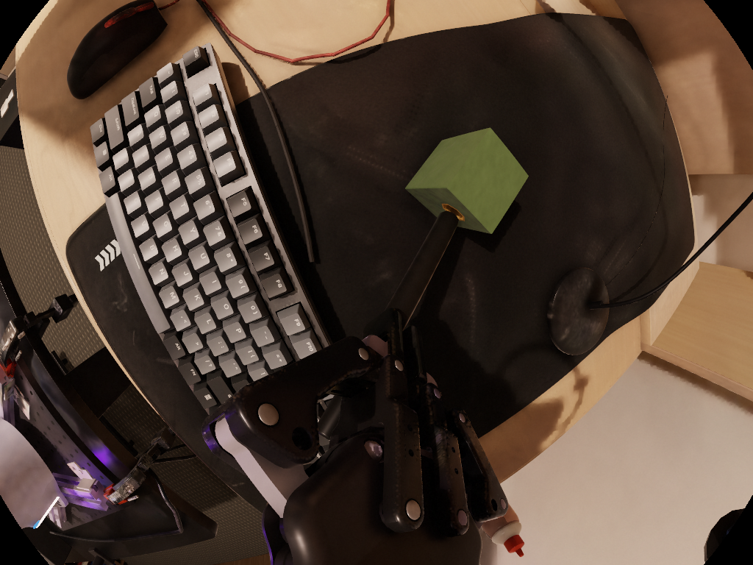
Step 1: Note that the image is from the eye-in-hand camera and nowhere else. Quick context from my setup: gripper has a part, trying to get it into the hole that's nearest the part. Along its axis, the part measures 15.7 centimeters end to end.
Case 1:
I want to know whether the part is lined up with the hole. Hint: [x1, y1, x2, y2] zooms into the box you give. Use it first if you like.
[400, 190, 500, 290]
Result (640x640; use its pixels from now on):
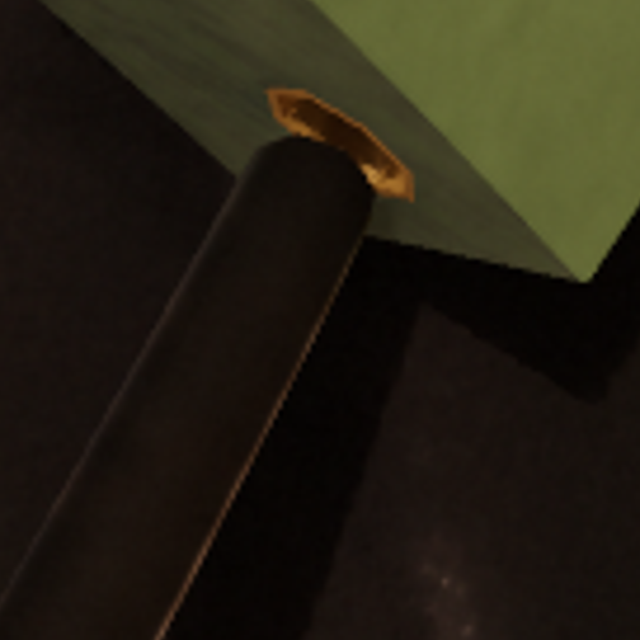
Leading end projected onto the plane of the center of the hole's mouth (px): (336, 151)
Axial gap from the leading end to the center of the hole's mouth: 4 mm
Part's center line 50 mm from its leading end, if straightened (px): (49, 551)
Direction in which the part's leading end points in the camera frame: [0.48, -0.78, 0.39]
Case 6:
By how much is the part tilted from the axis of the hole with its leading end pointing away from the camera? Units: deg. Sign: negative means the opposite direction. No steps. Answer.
26
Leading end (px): (318, 177)
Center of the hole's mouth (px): (340, 143)
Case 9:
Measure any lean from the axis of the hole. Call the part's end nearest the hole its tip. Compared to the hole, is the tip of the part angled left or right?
Left.
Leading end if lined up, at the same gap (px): (321, 170)
